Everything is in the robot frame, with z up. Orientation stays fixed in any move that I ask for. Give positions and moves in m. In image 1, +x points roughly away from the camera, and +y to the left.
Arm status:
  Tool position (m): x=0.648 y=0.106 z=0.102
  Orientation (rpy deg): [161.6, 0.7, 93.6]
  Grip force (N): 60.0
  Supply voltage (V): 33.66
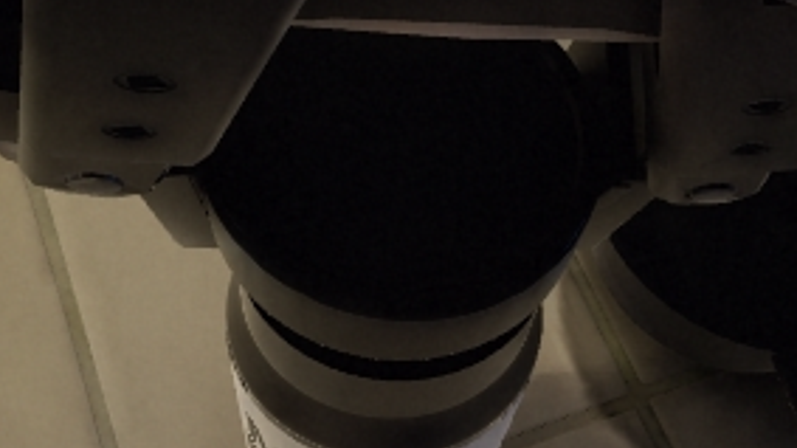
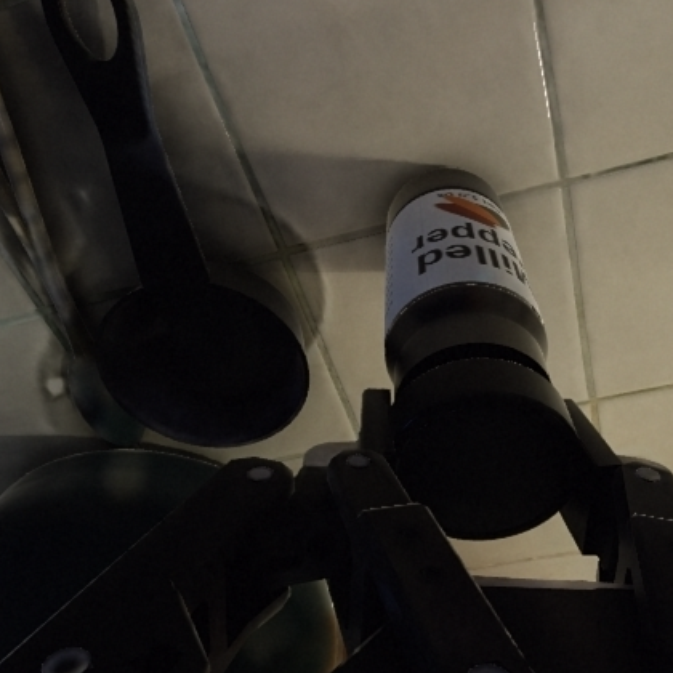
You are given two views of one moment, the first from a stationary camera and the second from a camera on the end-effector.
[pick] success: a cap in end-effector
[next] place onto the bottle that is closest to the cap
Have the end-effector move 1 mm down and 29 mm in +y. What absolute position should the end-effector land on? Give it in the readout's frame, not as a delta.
x=0.648 y=0.135 z=0.101

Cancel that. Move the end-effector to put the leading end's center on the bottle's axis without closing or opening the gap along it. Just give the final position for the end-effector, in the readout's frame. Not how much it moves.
x=0.645 y=0.106 z=0.102
